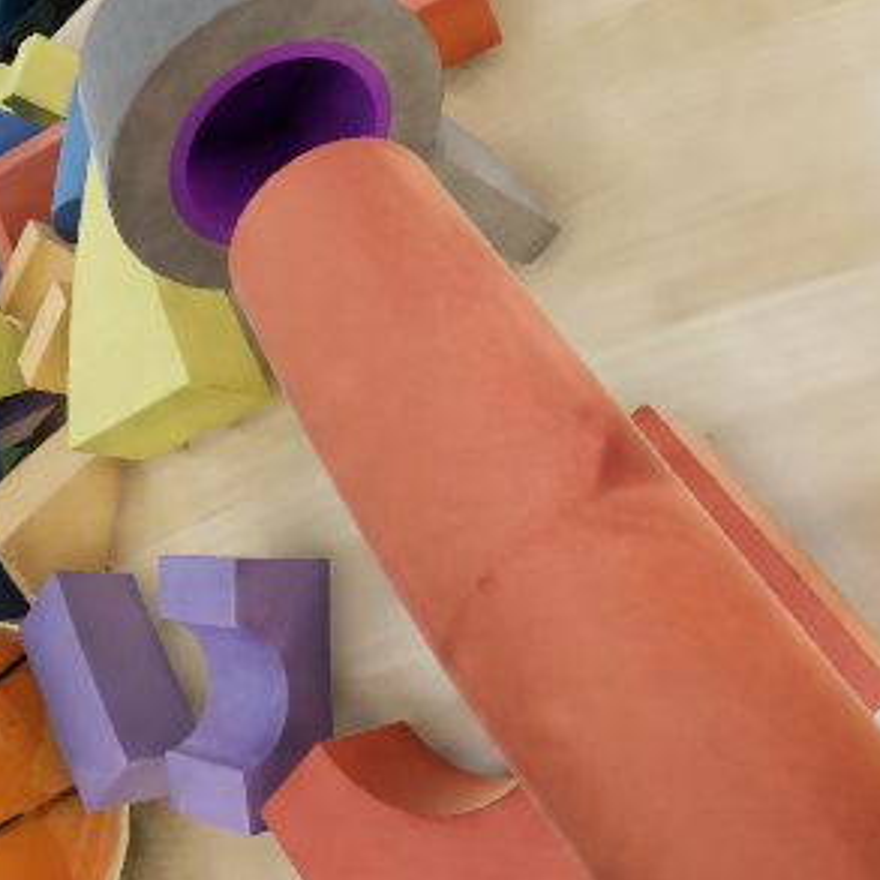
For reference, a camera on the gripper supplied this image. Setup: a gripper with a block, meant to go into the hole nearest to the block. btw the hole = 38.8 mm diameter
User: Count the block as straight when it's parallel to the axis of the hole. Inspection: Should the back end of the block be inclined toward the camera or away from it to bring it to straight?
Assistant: The back end should be inclined 3° away from the camera.
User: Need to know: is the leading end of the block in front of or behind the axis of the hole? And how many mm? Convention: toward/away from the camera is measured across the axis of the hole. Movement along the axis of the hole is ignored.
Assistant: 0.3 mm in front
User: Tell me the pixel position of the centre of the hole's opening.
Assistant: (283, 149)
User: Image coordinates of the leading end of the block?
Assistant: (333, 234)
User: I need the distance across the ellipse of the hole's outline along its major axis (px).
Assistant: 211
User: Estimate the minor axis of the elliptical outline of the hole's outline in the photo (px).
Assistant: 150
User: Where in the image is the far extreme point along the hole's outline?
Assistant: (320, 209)
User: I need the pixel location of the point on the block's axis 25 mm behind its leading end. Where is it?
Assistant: (392, 328)
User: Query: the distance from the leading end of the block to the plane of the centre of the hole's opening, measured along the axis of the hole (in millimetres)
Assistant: 27.6
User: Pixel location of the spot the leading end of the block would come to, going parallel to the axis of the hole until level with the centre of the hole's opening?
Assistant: (281, 149)
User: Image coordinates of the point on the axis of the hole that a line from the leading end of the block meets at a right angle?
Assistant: (335, 233)
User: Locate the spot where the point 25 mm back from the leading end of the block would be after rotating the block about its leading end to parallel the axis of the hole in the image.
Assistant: (396, 332)
